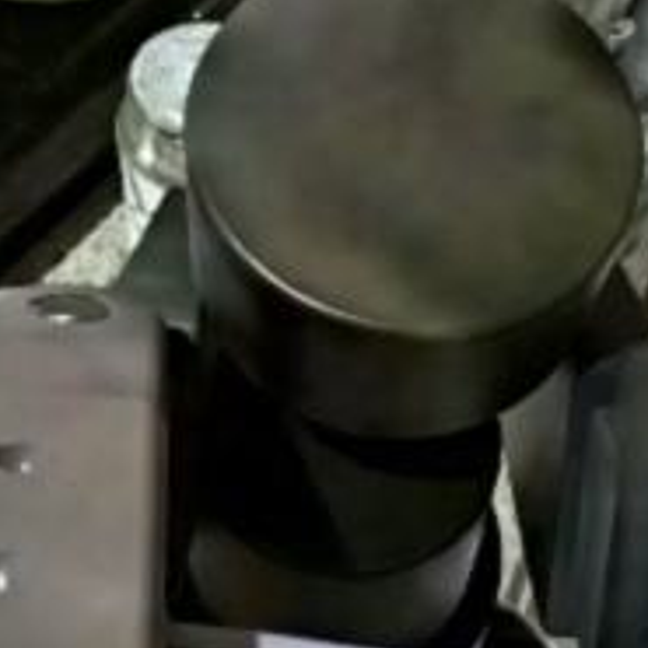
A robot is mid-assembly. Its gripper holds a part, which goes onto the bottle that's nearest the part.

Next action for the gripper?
Swing the part's top 11 deg away from the camera, pivoting on its bottom. Shift the part 1.5 mm left and 8.4 mm toward the camera. Then slide it straight on.
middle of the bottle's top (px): [345, 425]
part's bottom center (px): [391, 254]
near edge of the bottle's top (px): [322, 575]
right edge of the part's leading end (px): [586, 286]
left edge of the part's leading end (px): [198, 223]
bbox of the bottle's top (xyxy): [187, 297, 502, 574]
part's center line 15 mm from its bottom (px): [410, 153]
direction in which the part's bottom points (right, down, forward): [-0.06, 0.55, 0.83]
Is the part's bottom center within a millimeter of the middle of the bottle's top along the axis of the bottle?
no
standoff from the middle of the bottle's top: 11.1 mm
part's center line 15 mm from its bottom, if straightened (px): [413, 119]
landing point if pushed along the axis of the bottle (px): [378, 339]
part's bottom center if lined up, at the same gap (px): [357, 342]
